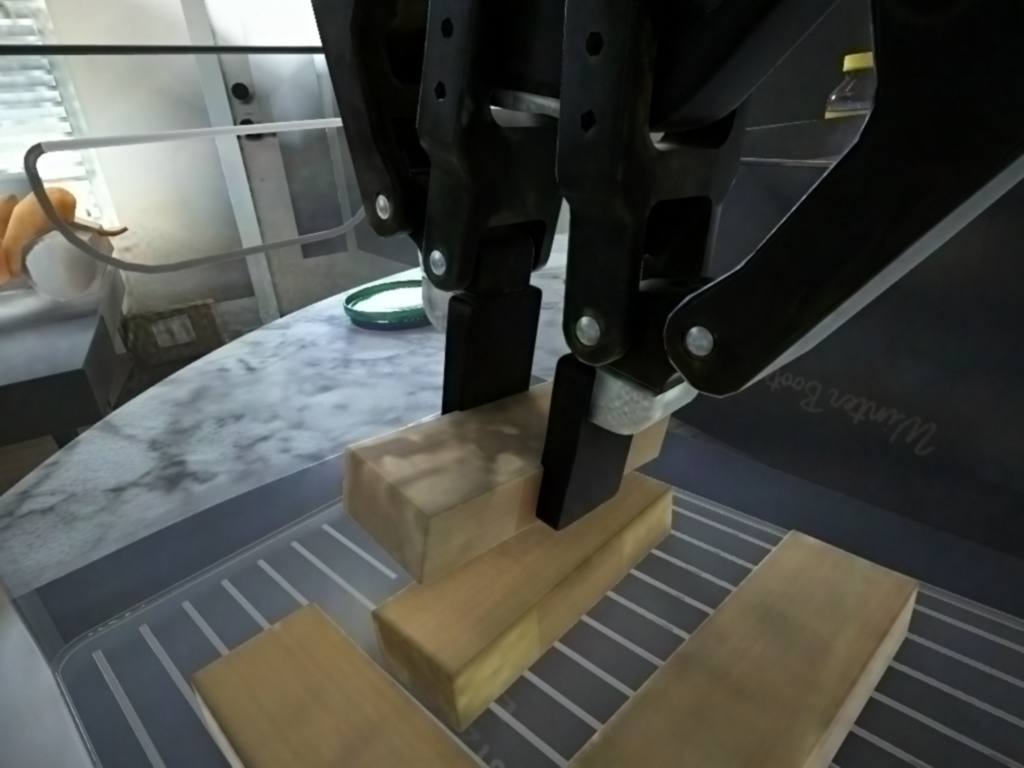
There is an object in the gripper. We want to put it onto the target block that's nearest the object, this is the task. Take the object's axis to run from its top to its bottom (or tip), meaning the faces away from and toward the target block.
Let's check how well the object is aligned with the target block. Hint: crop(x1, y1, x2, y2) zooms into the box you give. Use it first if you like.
crop(250, 208, 810, 768)
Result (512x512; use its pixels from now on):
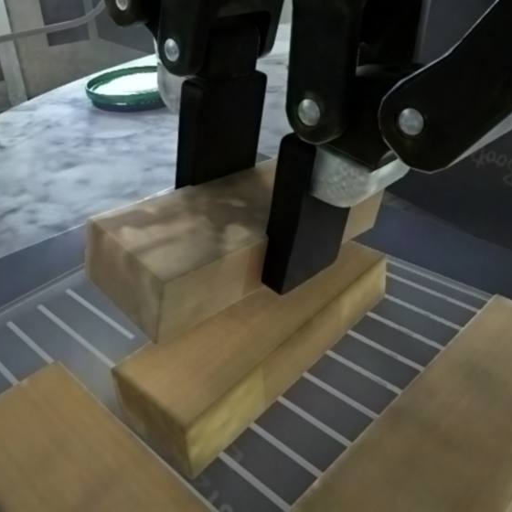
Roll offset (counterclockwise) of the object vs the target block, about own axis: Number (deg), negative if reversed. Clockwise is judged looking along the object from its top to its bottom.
-1
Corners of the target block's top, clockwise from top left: (106, 368), (313, 224), (389, 253), (184, 432)
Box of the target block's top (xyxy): [106, 224, 389, 432]
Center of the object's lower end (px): (247, 248)
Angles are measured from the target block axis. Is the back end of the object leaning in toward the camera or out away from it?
toward
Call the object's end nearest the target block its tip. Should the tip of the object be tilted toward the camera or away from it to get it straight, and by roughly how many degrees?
Toward the camera, 2°
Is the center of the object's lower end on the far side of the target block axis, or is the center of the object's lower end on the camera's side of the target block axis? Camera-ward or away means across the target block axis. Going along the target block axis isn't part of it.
Far side
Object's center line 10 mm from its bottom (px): (254, 213)
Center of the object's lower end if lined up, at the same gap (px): (260, 255)
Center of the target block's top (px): (263, 304)
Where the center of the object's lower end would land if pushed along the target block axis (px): (251, 297)
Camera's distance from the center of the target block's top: 14.5 cm
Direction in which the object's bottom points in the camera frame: [-0.15, 0.89, 0.43]
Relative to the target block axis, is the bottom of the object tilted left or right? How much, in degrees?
13 degrees left
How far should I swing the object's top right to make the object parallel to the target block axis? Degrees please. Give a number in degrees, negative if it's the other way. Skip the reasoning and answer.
-13
